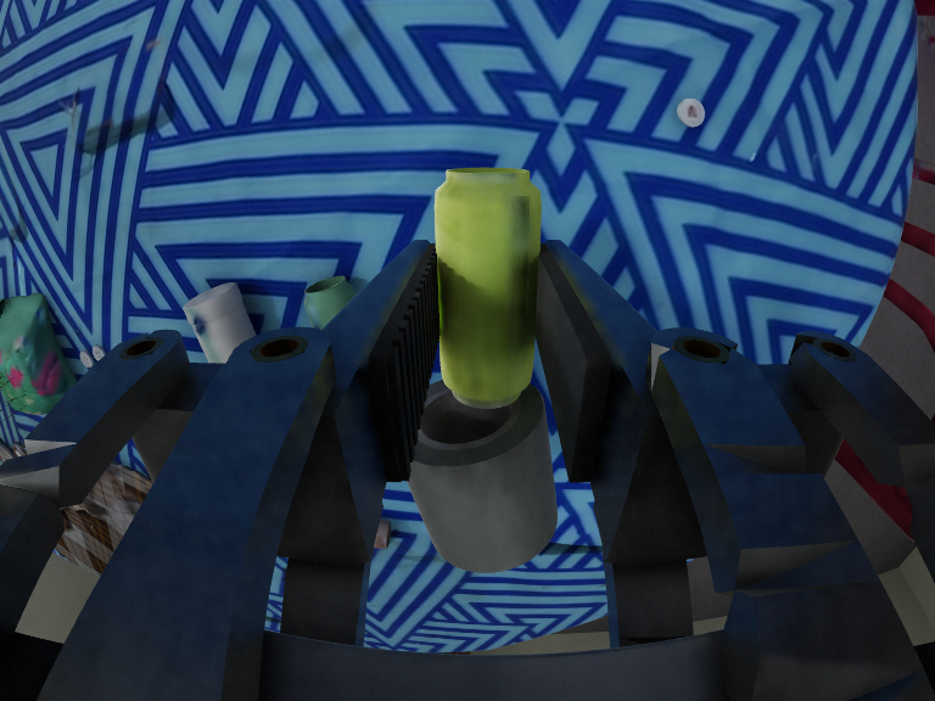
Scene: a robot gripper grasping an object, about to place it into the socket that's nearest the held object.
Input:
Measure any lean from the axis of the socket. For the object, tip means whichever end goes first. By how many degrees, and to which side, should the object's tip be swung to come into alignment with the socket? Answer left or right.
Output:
11 degrees, right
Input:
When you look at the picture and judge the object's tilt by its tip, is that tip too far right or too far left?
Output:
The tip is too far left.
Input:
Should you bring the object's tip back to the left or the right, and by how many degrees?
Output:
The right, 11°
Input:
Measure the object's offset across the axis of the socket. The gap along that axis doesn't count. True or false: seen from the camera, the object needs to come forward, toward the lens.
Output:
True
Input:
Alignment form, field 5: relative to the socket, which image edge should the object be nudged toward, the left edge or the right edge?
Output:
Left edge
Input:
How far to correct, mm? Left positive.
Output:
6.9 mm
